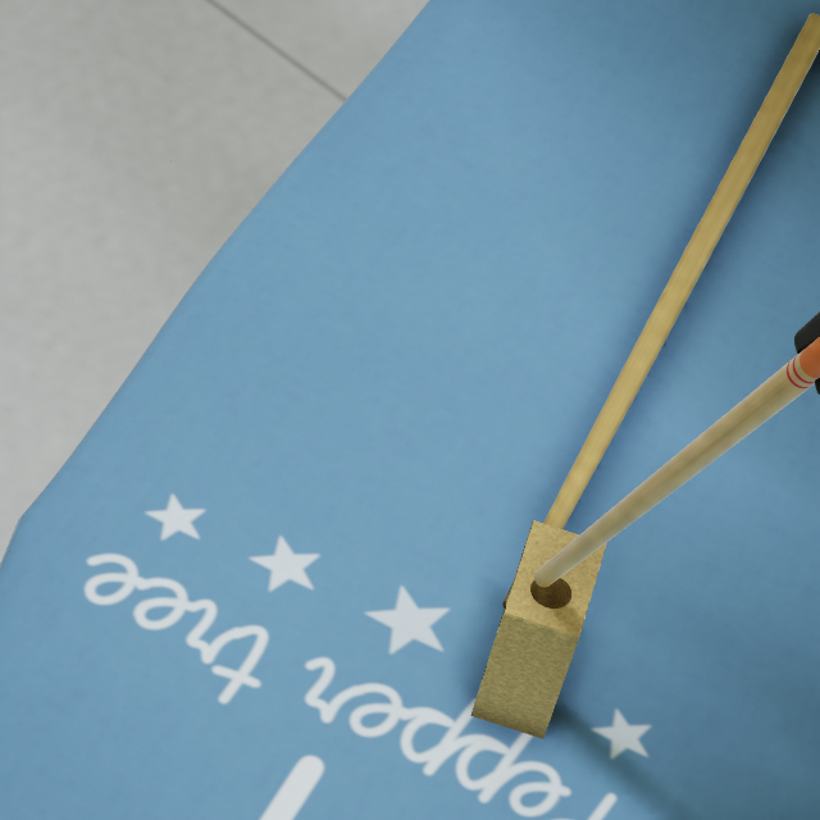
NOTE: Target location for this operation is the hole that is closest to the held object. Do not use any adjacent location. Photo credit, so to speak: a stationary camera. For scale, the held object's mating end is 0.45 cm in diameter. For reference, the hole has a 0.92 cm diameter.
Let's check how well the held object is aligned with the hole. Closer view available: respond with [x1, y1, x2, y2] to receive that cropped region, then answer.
[460, 460, 640, 640]
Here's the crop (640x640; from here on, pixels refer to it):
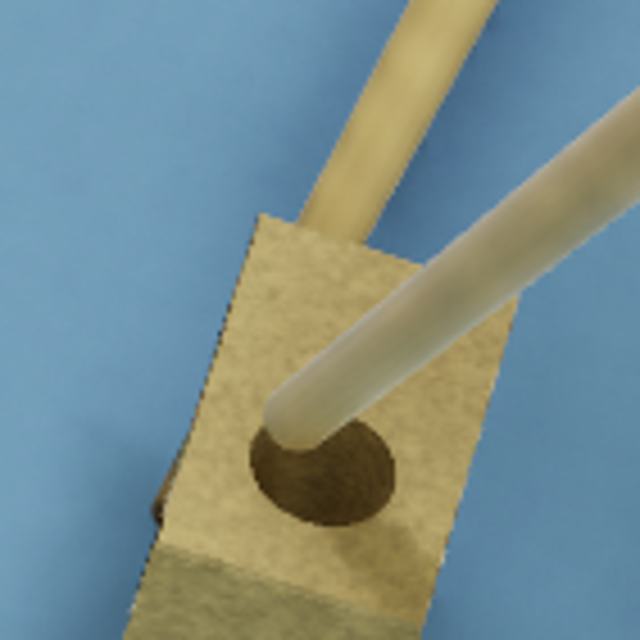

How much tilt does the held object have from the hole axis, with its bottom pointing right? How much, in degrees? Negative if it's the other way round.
-13

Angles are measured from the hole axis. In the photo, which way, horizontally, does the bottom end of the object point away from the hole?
Left

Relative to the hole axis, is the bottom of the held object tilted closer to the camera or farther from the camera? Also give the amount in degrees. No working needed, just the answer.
Farther, 19°

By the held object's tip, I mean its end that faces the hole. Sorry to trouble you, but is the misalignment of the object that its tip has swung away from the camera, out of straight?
Yes

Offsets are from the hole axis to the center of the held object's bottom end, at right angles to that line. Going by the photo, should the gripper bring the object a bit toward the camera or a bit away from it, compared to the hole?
A bit away from the camera, 1.0 mm.

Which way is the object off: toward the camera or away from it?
Toward the camera, 1.0 mm.

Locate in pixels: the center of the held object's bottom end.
(293, 420)

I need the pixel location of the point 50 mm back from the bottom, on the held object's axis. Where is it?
(566, 203)

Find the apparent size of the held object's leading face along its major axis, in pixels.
69 px

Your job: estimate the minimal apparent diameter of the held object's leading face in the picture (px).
63 px

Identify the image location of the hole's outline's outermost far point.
(341, 411)

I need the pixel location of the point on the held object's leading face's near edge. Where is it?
(280, 450)

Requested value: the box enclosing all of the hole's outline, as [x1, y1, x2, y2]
[249, 406, 395, 526]

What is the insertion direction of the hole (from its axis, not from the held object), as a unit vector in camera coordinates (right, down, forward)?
[-0.17, 0.64, 0.75]

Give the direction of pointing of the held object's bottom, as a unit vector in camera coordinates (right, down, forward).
[-0.27, 0.30, 0.92]

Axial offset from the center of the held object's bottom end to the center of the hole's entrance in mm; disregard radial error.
4.5 mm

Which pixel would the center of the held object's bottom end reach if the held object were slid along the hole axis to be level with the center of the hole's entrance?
(278, 464)
